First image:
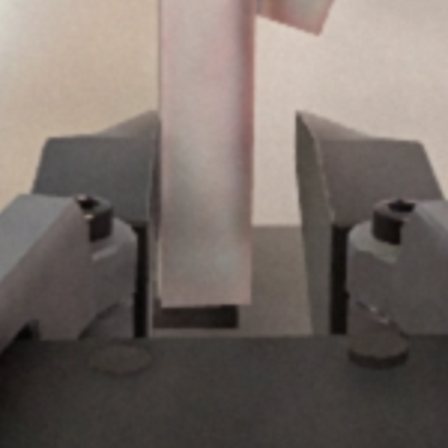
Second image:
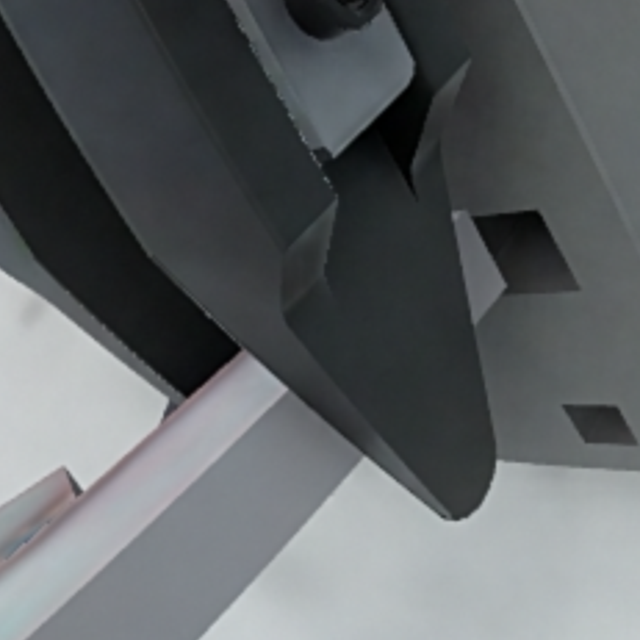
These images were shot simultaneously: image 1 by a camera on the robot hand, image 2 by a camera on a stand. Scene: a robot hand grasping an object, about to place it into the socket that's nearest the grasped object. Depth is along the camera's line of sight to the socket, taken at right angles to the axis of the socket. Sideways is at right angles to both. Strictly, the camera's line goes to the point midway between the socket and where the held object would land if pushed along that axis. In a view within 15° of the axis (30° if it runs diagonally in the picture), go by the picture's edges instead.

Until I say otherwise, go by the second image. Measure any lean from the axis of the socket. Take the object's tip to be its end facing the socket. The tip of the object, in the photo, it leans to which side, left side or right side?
right
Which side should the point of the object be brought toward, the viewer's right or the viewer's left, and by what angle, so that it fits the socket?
The viewer's left, 5°
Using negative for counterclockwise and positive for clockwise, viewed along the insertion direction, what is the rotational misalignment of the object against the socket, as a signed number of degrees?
-4°
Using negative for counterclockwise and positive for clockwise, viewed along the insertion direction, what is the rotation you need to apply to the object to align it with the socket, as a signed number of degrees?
+4°
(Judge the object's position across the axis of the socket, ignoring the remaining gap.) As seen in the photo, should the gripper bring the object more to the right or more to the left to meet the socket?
It should bring it more to the right.
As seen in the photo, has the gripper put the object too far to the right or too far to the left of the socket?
It has put it too far to the left.
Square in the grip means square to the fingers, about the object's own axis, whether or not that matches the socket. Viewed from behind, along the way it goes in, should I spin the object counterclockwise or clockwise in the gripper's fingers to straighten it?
clockwise
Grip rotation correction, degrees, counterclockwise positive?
-5°
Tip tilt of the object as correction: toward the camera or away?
As correction, the tip should be tilted 6° toward the camera.
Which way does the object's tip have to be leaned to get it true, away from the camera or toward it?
Toward
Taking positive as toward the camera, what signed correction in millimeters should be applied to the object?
-1.1 mm
